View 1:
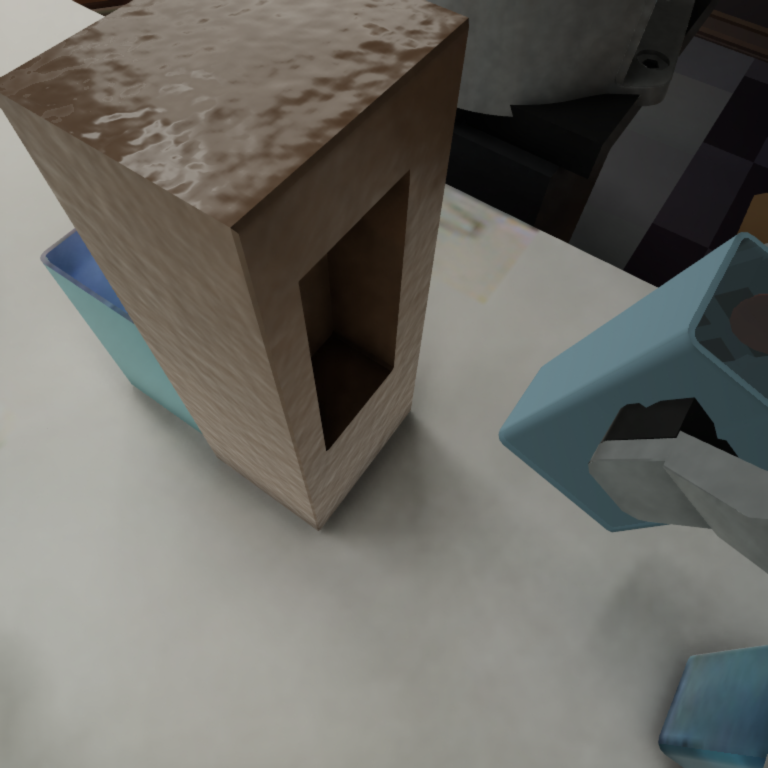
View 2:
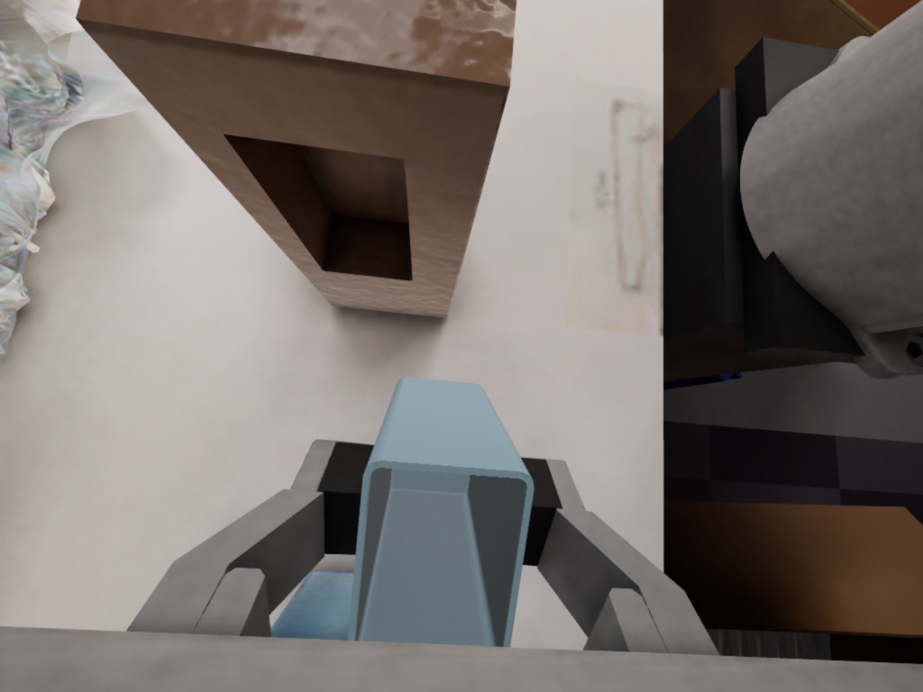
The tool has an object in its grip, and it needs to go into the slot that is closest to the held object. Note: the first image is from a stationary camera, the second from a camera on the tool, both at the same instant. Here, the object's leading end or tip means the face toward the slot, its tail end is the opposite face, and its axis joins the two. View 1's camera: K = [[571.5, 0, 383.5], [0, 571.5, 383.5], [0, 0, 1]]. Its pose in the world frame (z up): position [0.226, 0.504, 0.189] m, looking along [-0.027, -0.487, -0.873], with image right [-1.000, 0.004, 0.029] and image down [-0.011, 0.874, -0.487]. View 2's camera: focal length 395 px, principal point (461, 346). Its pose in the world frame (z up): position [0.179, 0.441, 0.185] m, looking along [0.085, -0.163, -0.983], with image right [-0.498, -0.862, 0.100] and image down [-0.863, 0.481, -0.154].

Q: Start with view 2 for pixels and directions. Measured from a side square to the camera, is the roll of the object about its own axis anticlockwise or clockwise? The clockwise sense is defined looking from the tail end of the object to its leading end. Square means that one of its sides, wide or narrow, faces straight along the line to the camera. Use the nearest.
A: Clockwise
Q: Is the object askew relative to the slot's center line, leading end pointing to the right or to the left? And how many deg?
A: Left, 0.9 degrees
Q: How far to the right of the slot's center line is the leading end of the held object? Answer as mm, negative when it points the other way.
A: +29.3
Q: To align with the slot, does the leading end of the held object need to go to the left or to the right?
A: Left
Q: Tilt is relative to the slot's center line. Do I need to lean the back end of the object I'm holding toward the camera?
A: Yes.
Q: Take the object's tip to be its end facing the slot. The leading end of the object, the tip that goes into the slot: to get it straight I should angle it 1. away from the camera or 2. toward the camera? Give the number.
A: 1
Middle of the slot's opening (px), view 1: (360, 337)
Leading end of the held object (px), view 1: (593, 352)
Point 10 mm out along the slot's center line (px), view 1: (398, 360)
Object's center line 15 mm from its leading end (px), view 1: (645, 395)
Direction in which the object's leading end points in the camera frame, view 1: [-0.77, -0.63, 0.00]
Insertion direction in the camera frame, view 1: [-0.82, -0.51, 0.26]
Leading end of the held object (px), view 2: (445, 408)
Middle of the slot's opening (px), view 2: (350, 232)
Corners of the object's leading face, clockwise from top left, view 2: (399, 375), (483, 383), (534, 472), (366, 459)
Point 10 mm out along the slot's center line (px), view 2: (345, 269)
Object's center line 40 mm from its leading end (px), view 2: (428, 550)
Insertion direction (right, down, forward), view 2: [0.09, -0.98, 0.16]
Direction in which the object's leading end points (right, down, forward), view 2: [0.12, -0.98, -0.13]
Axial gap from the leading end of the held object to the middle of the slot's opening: 42.9 mm
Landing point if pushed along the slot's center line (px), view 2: (459, 251)
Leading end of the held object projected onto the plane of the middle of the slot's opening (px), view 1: (431, 264)
